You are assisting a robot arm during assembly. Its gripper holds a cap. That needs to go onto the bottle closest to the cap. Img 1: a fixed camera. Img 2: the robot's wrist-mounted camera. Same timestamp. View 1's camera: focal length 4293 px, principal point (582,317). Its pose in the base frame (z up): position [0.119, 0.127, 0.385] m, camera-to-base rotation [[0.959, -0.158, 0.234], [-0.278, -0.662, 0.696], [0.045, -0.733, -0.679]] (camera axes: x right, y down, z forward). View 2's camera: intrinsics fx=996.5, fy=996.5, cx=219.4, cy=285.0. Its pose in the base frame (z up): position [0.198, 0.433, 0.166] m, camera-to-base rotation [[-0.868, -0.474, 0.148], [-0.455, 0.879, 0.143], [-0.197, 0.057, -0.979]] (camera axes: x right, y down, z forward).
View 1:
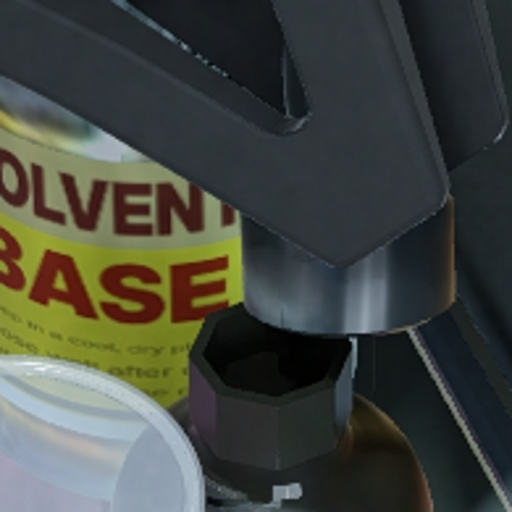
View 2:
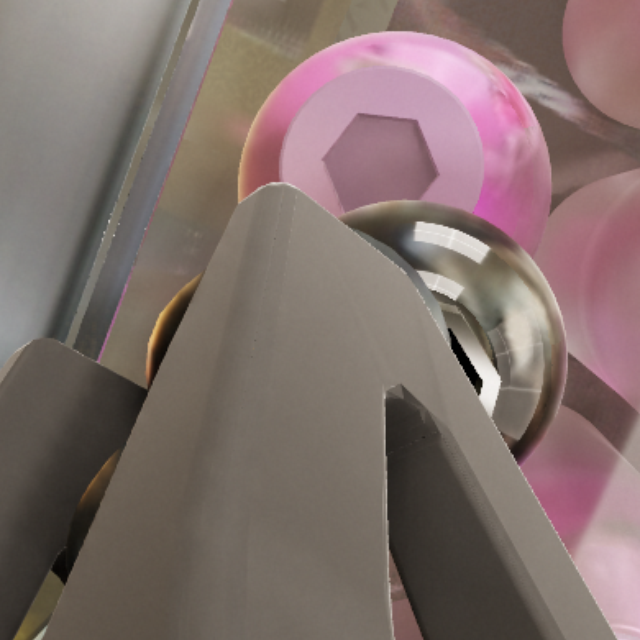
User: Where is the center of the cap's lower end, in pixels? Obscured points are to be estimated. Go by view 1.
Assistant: (349,306)
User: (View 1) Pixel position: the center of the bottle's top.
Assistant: (270,349)
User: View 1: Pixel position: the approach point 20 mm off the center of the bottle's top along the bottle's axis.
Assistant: (270,206)
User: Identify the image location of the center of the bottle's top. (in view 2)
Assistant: (401,392)
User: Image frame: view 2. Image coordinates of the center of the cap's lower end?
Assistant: (323,340)
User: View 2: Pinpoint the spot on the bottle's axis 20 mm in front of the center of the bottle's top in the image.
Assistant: (395,438)
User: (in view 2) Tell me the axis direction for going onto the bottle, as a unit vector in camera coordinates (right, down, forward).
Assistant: [0.20, -0.06, 0.98]
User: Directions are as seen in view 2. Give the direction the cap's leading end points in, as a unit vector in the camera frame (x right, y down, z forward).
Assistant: [0.41, -0.37, 0.84]
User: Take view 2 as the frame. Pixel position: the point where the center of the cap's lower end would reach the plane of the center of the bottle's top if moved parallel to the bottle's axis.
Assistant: (329,332)
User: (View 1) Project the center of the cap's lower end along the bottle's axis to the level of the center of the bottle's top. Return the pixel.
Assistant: (349,348)
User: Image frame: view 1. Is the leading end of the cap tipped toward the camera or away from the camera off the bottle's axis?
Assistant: Toward
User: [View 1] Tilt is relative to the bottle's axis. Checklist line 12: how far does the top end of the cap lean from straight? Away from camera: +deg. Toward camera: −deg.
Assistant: 23°
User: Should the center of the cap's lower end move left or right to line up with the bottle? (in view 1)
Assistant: Left
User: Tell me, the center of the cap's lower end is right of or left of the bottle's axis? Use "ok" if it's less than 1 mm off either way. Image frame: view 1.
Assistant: Right
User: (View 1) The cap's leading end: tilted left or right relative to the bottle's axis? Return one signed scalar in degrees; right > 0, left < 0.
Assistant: 2
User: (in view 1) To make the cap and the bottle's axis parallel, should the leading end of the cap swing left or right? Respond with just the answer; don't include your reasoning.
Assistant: Left
